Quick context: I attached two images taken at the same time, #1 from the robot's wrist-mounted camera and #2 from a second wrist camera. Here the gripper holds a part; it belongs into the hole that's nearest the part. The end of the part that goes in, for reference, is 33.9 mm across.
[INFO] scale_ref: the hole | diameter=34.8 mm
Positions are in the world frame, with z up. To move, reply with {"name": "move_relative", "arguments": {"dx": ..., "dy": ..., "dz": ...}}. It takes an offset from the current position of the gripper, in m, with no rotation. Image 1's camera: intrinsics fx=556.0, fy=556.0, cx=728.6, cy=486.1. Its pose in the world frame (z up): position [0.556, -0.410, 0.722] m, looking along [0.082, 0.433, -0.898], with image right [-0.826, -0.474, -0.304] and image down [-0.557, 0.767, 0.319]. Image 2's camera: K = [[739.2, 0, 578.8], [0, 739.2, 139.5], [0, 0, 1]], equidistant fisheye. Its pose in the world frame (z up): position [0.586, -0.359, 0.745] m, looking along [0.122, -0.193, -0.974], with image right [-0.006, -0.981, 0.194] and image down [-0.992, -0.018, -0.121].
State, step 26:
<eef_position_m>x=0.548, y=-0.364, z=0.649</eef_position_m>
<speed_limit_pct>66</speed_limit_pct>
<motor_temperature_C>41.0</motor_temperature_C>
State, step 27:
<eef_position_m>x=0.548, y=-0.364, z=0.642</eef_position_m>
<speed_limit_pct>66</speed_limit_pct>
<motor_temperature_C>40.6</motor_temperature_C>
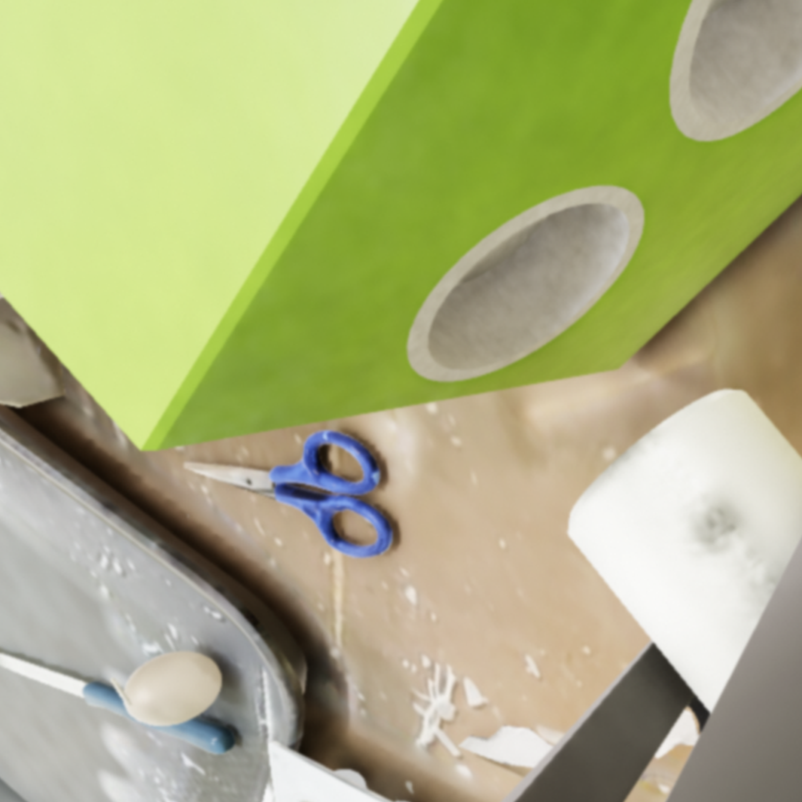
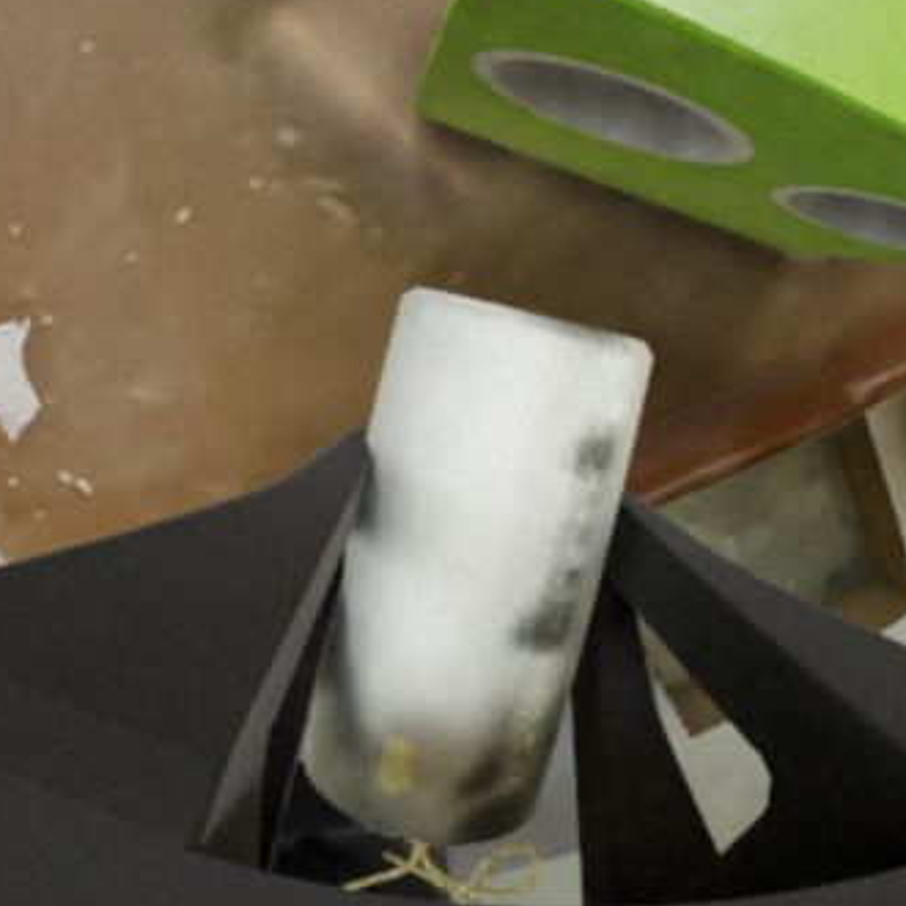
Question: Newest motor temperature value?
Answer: 40.6 C
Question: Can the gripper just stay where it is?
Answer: {"name": "move_relative", "arguments": {"dx": 0.000, "dy": 0.000, "dz": 0.000}}
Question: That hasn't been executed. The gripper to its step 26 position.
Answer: {"name": "move_relative", "arguments": {"dx": 0.000, "dy": 0.000, "dz": 0.007}}
